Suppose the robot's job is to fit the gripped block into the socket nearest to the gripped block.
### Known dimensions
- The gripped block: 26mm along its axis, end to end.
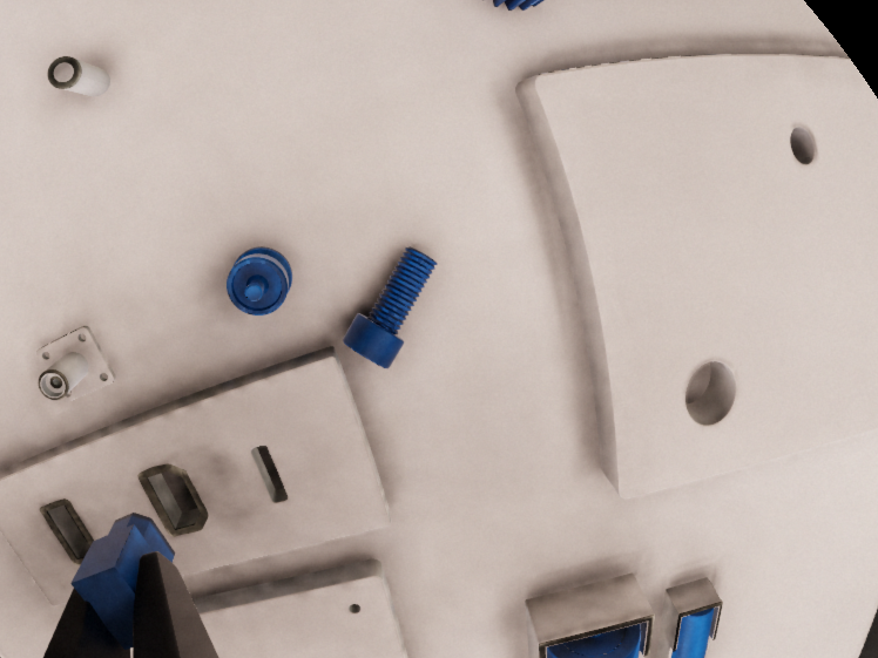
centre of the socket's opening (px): (176, 500)
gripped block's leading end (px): (148, 541)
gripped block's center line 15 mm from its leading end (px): (132, 580)
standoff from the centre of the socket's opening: 23.9 mm
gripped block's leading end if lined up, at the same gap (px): (154, 550)
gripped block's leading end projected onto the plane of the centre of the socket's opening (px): (171, 492)
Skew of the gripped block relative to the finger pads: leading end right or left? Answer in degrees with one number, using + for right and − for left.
0
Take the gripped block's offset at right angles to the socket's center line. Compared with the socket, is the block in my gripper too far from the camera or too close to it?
It's too close to the camera.
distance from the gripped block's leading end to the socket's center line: 2.8 mm
